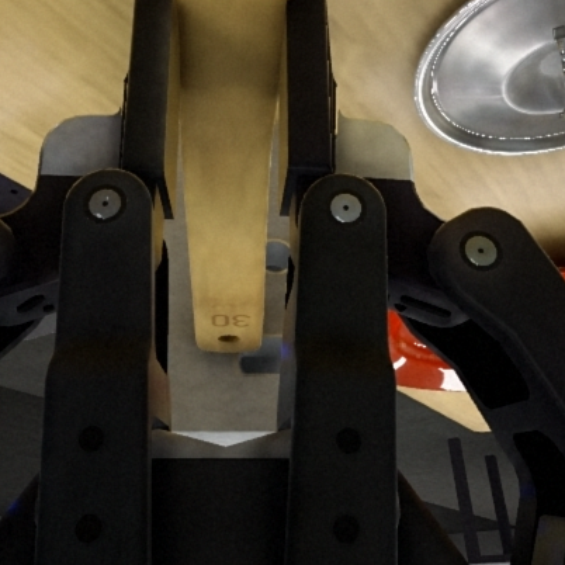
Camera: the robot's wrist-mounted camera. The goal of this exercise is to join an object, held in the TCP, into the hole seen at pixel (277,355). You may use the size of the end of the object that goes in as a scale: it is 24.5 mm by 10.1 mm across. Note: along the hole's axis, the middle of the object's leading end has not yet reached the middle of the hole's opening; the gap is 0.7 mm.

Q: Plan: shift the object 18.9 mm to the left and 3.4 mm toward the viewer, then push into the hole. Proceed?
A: No. That move goes the wrong way. Move the object 18.9 mm to the right and 3.4 mm toward the viewer. Then slide it straight in.
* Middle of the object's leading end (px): (229, 342)
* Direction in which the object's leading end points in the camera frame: [-0.03, 0.54, 0.84]
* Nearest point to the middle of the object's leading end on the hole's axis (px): (277, 354)
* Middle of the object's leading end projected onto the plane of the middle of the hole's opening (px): (229, 343)
